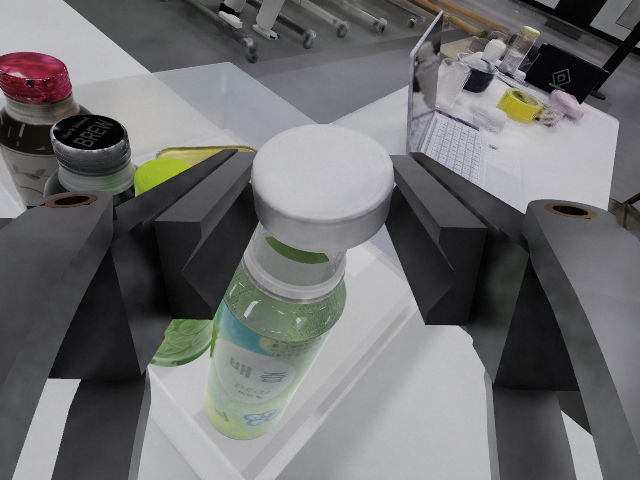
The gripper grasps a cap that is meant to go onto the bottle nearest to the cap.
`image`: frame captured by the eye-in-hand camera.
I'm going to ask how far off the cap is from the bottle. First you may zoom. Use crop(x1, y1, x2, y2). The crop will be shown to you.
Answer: crop(170, 100, 440, 370)
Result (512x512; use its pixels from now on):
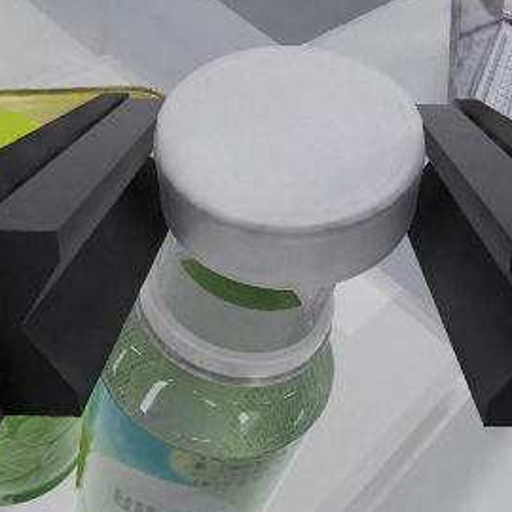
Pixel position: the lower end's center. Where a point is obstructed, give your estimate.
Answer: (288, 186)
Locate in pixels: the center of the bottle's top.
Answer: (255, 245)
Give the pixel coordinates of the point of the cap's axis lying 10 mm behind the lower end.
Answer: (289, 139)
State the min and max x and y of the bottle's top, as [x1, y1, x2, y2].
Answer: [164, 183, 339, 318]
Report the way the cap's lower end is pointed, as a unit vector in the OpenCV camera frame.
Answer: [-0.01, 0.60, 0.80]
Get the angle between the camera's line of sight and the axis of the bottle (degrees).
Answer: 45.7°
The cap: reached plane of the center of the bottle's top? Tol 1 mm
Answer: no
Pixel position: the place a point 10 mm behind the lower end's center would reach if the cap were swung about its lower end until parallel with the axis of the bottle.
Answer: (306, 136)
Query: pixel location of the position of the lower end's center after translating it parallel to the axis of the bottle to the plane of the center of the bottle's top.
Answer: (254, 279)
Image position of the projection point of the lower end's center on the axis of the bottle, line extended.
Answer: (287, 152)
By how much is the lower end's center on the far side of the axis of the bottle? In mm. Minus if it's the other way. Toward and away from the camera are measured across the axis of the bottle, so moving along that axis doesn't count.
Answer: -8
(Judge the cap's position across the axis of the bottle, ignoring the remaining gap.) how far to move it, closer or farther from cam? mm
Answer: farther, 8 mm
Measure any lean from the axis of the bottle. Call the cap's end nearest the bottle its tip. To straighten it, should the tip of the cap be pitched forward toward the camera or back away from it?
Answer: The tip should be pitched forward toward the camera.
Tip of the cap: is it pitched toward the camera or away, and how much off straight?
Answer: Away, 9.4°
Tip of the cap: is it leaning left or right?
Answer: Right.
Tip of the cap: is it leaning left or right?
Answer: Right.
